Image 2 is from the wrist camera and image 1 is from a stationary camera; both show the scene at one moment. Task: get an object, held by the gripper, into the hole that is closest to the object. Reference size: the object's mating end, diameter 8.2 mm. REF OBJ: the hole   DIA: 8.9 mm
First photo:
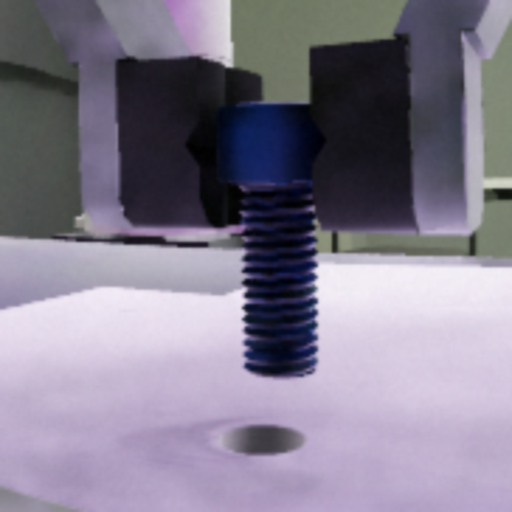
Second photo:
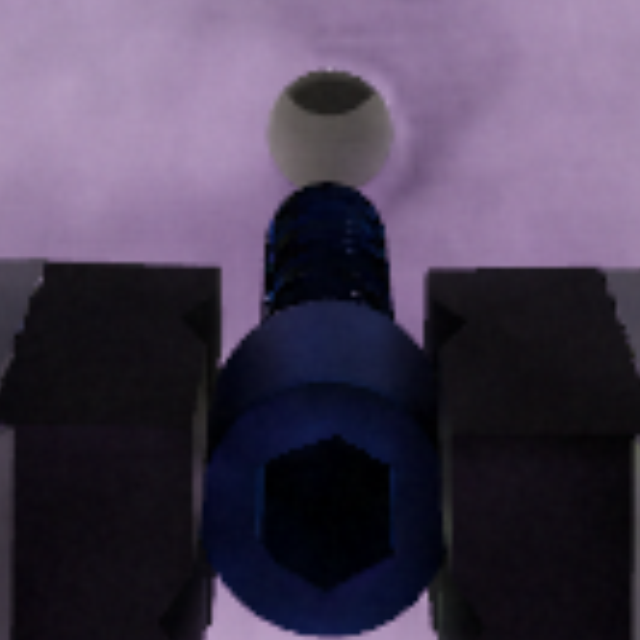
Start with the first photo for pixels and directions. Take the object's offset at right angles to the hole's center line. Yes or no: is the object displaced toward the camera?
No
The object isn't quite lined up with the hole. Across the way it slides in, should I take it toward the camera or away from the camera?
toward
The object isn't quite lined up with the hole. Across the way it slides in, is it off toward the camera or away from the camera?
away
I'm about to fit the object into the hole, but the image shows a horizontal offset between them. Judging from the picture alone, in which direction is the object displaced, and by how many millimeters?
Right, 1.8 mm.
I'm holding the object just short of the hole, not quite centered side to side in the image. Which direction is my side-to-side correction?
Leftward.
